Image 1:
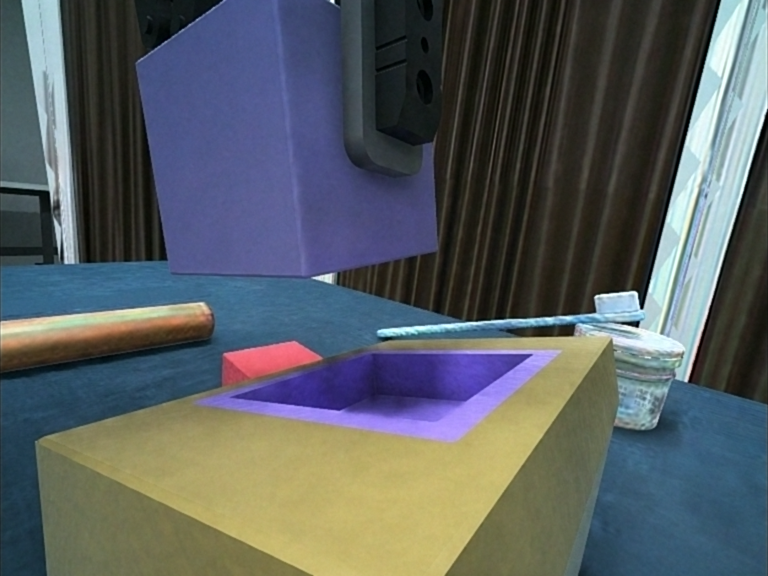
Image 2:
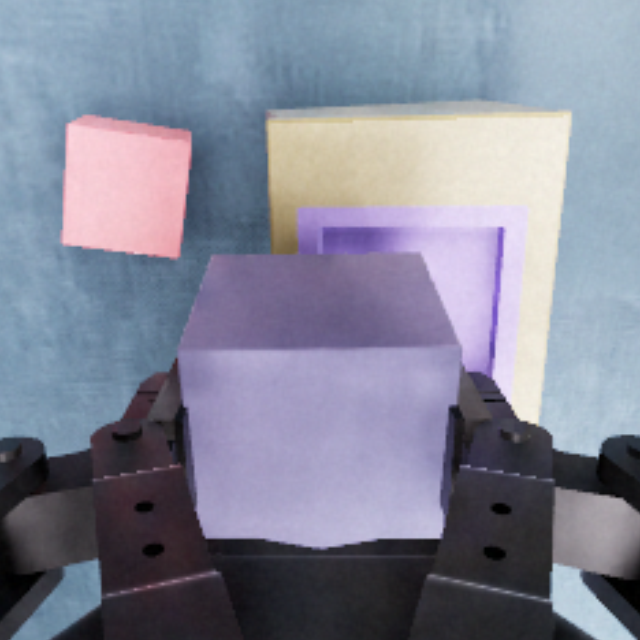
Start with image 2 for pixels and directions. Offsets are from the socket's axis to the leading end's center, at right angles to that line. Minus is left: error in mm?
-22 mm
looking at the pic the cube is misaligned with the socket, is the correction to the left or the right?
to the right
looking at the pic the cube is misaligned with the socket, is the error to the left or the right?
to the left
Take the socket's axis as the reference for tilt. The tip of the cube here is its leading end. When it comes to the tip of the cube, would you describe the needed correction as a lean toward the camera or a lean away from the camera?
Away
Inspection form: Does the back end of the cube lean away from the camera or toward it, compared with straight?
The back end leans 6° away from the camera.
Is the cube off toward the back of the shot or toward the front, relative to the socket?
Toward the back
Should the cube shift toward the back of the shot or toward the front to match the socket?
Toward the front
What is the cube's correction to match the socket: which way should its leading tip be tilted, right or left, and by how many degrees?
Right, 8 degrees
